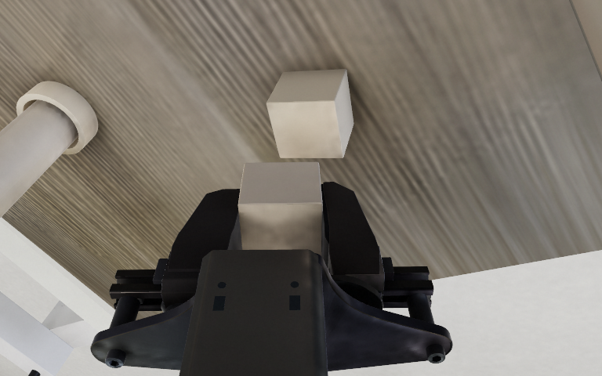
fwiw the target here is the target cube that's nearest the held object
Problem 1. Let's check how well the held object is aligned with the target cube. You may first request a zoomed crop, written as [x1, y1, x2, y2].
[210, 80, 440, 310]
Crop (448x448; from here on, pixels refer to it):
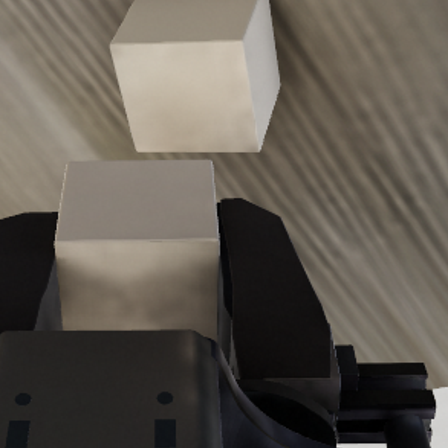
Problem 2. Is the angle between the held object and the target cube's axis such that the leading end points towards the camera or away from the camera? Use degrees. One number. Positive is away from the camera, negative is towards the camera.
13
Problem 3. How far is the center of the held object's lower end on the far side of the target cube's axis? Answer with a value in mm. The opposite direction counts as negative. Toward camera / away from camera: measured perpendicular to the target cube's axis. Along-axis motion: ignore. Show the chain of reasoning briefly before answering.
Leading end at (141, 220), target cube at (185, 101)
Gap along the axis ≈ 30.9 mm
Pushed straight on, it lands at (179, 131)
Its miss has a component of 31.0 px away from the camera
Scale that way ≈ 3.4 px/mm
Offset = 31.0 / 3.4 = 9.1 mm
So: 9.1
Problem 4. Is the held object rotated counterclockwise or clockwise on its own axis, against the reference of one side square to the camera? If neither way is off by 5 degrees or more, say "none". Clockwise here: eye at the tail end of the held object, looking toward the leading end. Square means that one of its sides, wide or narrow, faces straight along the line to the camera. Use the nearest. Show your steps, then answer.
Across its leading end, its midline runs from (71, 221) to (211, 219)
Square to the camera, that would run from (71, 219) to (211, 222)
So it's rolled about 2° counterclockwise
So: none
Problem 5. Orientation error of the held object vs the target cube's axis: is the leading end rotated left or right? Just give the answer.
Left
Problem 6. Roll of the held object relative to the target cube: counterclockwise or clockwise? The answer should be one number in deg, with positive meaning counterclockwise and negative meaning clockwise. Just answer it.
-9
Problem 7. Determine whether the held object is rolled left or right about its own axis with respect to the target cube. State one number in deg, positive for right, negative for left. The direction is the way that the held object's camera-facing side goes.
9
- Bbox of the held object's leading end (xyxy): [66, 157, 212, 278]
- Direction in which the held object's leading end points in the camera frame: [-0.02, -0.56, 0.83]
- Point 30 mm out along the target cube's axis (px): (148, 186)
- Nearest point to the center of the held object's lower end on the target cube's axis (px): (147, 189)
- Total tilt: 18 degrees
